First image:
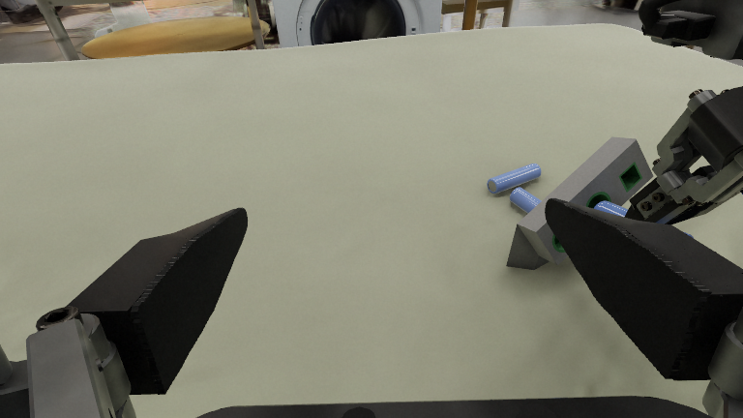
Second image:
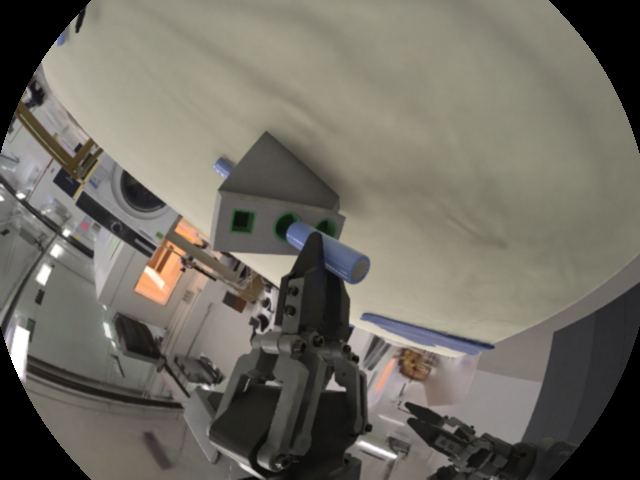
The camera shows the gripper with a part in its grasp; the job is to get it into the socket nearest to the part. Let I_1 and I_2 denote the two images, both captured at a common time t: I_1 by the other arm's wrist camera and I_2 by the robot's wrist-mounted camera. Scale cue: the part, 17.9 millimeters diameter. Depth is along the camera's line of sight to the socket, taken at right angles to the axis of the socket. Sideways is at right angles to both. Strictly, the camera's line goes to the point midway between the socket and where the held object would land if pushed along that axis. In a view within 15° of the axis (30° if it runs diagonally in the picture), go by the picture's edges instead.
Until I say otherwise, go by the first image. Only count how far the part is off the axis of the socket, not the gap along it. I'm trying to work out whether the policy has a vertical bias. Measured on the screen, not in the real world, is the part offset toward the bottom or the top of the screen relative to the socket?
Bottom
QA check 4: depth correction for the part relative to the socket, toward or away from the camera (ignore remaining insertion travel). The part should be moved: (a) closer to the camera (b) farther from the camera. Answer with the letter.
b
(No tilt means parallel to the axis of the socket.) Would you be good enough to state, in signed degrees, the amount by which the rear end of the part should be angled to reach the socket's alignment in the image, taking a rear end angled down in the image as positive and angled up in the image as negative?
-5.9°
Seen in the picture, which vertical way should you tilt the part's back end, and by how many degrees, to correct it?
Up, 5.9°
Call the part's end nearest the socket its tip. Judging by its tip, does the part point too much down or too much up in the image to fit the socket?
up
